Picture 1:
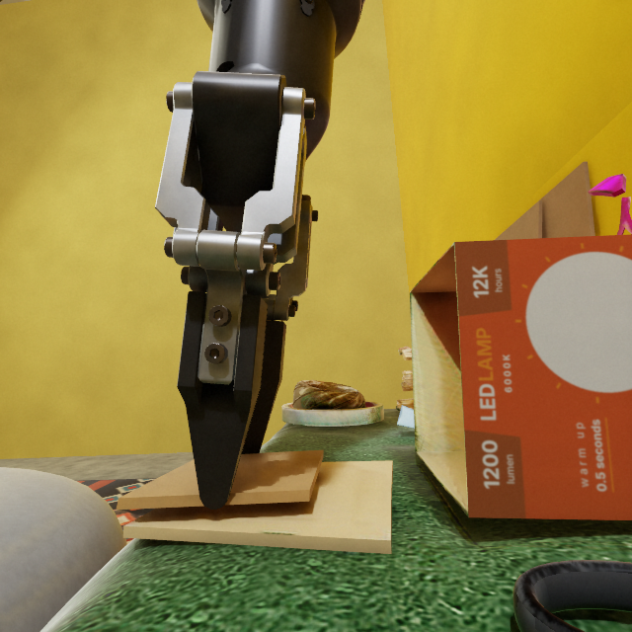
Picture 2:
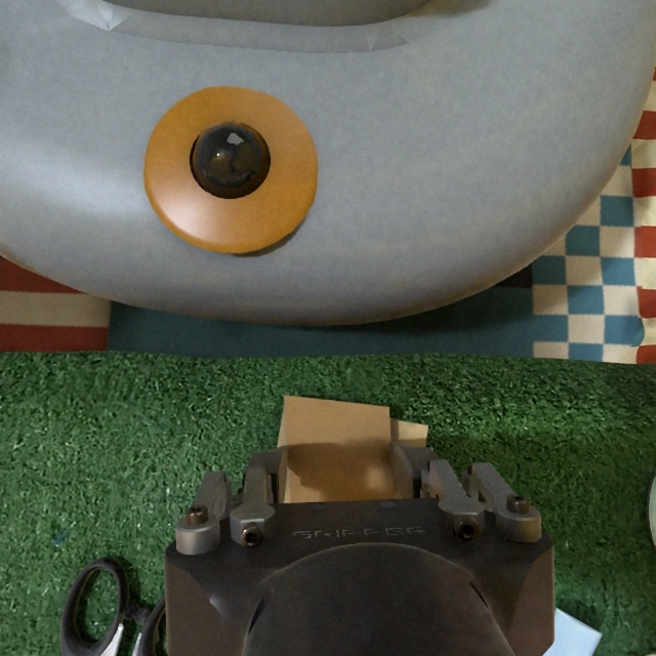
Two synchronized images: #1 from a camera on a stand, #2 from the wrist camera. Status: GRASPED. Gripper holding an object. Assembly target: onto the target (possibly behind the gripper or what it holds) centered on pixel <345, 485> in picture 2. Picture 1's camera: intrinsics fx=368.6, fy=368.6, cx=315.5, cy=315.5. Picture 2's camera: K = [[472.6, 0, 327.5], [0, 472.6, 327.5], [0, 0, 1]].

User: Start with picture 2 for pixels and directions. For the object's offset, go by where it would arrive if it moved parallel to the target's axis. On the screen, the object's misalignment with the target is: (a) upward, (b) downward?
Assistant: (a) upward
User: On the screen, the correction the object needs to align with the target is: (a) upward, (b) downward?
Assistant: (b) downward
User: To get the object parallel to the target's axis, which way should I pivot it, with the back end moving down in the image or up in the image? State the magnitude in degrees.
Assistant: Up, 0.8°
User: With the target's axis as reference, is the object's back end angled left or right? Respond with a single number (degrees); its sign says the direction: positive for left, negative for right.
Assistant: 0.2
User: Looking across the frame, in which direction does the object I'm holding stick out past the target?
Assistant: To the left.
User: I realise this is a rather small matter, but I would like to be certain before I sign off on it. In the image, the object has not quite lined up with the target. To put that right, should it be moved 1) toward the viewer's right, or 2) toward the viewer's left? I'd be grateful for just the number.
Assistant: 1
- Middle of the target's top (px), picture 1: (287, 487)
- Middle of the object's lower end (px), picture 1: (239, 479)
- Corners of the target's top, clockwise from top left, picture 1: (123, 527), (234, 461), (393, 461), (391, 538)
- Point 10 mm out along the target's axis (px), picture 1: (285, 458)
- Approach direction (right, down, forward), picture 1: [0.05, 0.99, -0.14]
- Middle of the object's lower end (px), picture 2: (337, 454)
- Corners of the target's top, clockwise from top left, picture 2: (284, 398), (429, 422), (407, 575), (257, 551)
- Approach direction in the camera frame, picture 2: [-0.03, 0.09, 1.00]
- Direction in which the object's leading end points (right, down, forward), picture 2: [-0.02, 0.07, 1.00]
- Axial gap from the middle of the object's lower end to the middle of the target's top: 4 mm
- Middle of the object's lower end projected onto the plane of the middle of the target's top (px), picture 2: (337, 452)
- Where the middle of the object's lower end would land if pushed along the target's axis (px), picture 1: (240, 492)
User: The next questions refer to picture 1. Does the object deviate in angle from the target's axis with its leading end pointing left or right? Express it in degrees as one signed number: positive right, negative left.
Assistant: -0.7
